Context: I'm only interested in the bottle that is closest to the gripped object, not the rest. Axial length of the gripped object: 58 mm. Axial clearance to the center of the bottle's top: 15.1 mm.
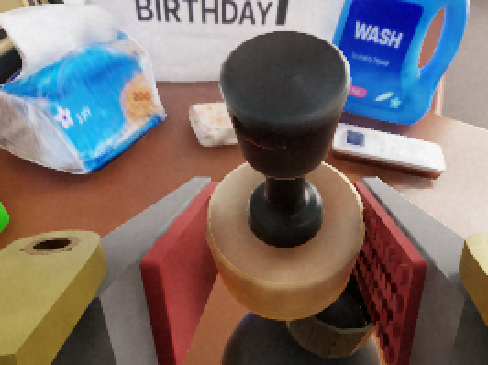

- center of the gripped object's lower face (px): (285, 259)
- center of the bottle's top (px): (341, 290)
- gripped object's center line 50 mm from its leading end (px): (285, 114)
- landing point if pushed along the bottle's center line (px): (277, 288)

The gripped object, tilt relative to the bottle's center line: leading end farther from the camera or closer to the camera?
farther

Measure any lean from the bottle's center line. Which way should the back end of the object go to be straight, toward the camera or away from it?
Away from the camera, by 14°.

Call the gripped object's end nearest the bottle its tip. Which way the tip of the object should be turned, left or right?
It should be turned to the left.

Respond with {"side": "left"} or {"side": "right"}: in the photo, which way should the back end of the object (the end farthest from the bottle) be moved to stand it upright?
{"side": "right"}

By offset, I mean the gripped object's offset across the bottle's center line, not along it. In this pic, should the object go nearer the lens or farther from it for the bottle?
Farther
